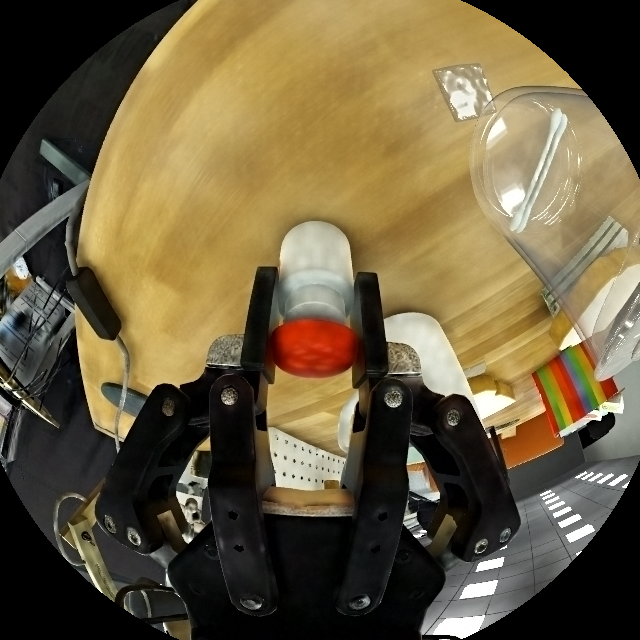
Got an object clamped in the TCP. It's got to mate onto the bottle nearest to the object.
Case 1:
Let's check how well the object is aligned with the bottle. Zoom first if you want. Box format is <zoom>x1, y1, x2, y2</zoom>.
<zoom>280, 270, 400, 390</zoom>
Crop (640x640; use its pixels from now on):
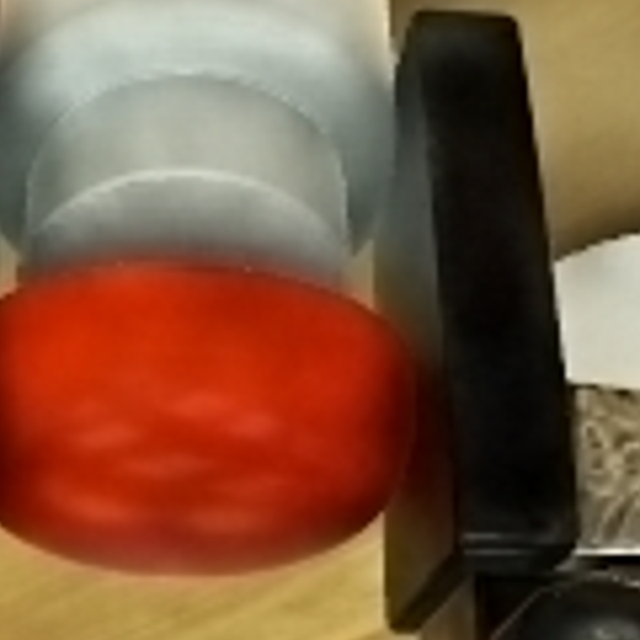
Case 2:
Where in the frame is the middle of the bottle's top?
(184,301)
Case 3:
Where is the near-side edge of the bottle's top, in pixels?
(186,175)
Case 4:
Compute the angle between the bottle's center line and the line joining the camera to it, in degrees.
48.3°
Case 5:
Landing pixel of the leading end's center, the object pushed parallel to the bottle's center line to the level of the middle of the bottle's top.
(182,325)
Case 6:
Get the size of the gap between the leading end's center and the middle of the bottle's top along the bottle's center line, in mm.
4 mm
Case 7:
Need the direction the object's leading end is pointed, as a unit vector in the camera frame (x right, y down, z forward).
[0.02, -0.87, 0.49]
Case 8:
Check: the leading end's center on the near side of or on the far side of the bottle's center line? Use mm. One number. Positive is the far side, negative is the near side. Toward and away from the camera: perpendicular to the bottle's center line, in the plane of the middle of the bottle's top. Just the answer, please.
2
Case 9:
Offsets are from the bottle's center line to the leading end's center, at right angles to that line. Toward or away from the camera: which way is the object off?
Away from the camera
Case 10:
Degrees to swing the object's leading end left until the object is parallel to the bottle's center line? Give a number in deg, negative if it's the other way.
1.0
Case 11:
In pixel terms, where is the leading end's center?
(182,373)
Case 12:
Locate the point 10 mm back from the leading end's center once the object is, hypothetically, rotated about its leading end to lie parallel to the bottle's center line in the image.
(180,504)
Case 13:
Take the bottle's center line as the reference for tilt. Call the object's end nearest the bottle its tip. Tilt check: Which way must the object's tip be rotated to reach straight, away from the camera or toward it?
The tip must be rotated 13.7° away from the camera.
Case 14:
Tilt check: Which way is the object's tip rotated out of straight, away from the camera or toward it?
The tip is rotated 13.7° toward the camera.
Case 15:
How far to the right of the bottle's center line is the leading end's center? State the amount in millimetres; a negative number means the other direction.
0
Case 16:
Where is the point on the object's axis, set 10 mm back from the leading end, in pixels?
(178,521)
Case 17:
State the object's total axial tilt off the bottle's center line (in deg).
13.7°
